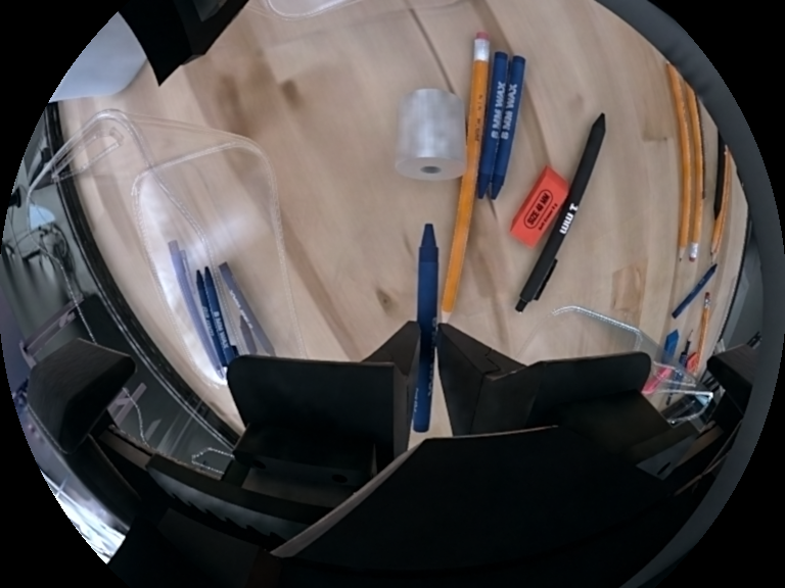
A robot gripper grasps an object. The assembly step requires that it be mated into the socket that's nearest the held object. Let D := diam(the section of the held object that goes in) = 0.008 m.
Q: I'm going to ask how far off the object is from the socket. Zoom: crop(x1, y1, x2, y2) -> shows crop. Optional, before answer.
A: crop(320, 140, 520, 340)
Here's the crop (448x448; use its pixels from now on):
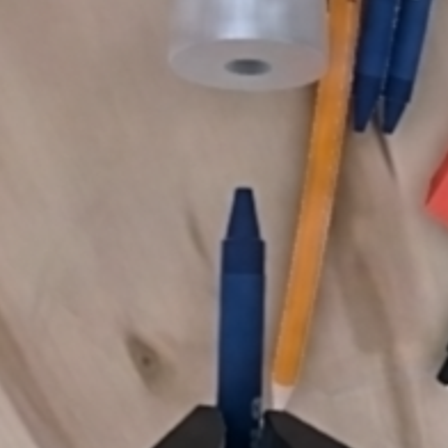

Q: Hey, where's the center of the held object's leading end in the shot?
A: x=243, y=187

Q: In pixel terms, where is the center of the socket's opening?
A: x=248, y=67

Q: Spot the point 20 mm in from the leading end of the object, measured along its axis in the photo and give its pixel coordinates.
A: x=242, y=303

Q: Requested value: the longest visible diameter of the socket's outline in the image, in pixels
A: 50

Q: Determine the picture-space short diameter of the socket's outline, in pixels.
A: 16

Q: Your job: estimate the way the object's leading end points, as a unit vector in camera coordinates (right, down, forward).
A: [0.01, -0.99, -0.12]

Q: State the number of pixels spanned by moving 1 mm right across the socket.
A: 5.6

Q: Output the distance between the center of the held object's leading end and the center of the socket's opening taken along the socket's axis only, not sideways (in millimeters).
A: 22.7

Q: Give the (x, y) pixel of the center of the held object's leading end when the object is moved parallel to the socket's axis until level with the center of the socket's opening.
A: x=245, y=63

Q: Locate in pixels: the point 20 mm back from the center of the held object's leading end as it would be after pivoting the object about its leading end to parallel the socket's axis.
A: x=240, y=303

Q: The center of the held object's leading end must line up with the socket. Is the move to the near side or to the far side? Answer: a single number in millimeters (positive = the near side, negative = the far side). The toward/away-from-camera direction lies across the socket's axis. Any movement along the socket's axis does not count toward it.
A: -2.0

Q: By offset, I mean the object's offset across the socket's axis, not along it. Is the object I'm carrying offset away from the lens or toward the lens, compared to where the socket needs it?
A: It's offset toward the lens.

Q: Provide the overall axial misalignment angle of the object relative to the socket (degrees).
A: 1
